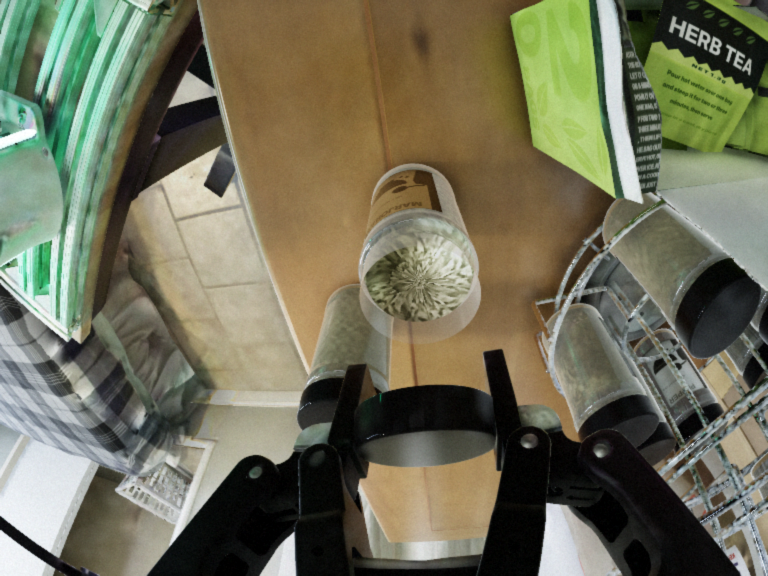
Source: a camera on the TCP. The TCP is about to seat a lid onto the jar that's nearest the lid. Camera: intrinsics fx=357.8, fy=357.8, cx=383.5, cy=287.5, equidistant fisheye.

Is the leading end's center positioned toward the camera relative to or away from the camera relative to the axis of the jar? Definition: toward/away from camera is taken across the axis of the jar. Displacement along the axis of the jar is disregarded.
Away
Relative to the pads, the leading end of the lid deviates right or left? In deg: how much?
2° left
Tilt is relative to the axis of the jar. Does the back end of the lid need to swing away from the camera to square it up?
No
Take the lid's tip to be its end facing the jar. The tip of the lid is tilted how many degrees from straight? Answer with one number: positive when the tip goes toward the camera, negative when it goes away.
+14°
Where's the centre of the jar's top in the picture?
(419, 281)
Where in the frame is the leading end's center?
(425, 414)
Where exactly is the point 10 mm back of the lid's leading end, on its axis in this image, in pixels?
(427, 444)
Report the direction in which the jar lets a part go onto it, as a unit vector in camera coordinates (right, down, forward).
[0.04, -0.57, 0.82]
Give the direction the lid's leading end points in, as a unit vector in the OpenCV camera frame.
[-0.01, -0.75, 0.66]
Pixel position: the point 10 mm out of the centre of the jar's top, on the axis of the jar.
(420, 298)
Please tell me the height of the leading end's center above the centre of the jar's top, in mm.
37.7
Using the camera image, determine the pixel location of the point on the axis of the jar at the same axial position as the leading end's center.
(424, 360)
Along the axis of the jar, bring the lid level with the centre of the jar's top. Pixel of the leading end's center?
(421, 334)
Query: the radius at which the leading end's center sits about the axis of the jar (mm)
25.3
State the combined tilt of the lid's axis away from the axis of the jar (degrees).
14
